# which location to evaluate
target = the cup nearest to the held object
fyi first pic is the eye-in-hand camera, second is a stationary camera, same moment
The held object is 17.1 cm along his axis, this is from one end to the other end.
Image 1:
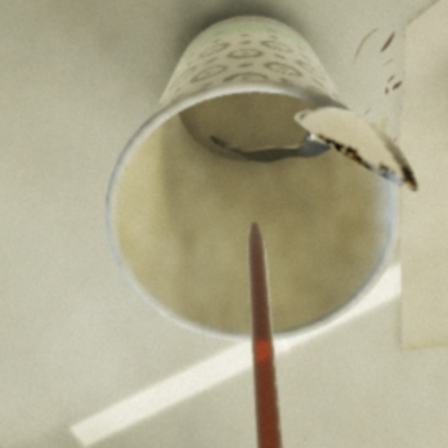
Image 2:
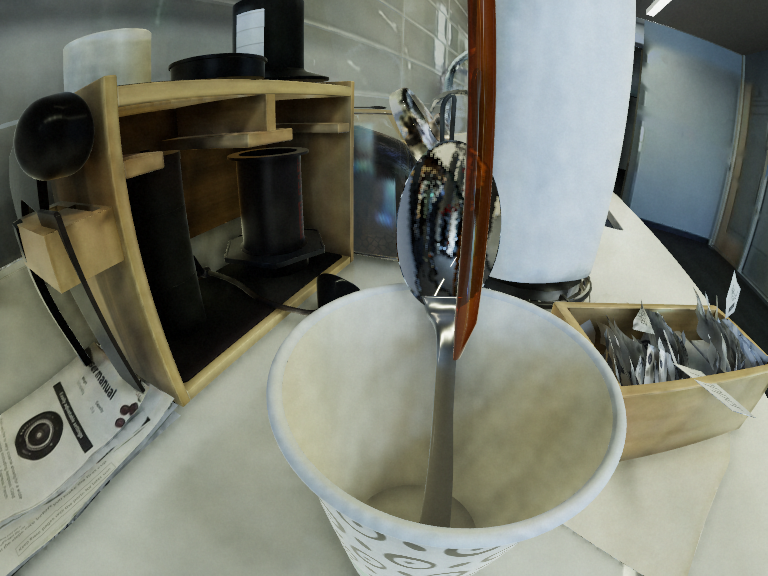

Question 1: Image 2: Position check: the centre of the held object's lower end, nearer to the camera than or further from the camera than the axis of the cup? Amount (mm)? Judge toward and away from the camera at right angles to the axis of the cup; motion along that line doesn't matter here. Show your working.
Image 2: leading end at (457, 358), cup at (455, 365)
Image 1: leading end at (254, 224), cup at (253, 222)
Let g be the gap along the axis, d the offset away from image 2's camera, and s the offset to the right in image 2
s ≈ 0.0 mm
In image 2 it looks 1.7 mm out along the axis: 0.77 g + 0.64 d = 1.7
In image 1 it looks 0.8 mm out along the axis: 0.48 g - 0.52 d + 0.71 s = 0.8
Solving: g = 2.0 mm, d = 0.3 mm
So: Further, 0.3 mm
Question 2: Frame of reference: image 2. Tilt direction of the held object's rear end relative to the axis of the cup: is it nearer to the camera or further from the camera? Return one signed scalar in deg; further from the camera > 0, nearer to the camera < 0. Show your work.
If it were straight, the held object would be seen about 52° from end-on
It's seen about 55° from end-on
Its rear end leans 55 - 52 = 3° further from the camera, so its leading end points nearer to the camera
So: 3
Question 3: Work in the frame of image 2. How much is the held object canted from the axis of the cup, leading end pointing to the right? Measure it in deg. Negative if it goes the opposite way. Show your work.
Leading end at (457, 358)
50 mm back along its center line: (475, 135)
If it were straight, that would be at (489, 136)
The difference has a component of 14.3 px to the left
At about 5.38 px/mm, that's 14.3 / 5.38 = 2.7 mm
Its rear end leans asin(2.7 / 50) = 3° that way, so its leading end points to the right
So: 3
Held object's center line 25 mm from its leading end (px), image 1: (256, 262)
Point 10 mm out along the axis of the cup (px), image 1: (254, 238)
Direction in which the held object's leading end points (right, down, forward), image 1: [0.02, -0.39, 0.92]
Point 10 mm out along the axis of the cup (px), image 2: (462, 331)
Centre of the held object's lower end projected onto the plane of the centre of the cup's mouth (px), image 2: (456, 364)
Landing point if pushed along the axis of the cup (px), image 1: (254, 221)
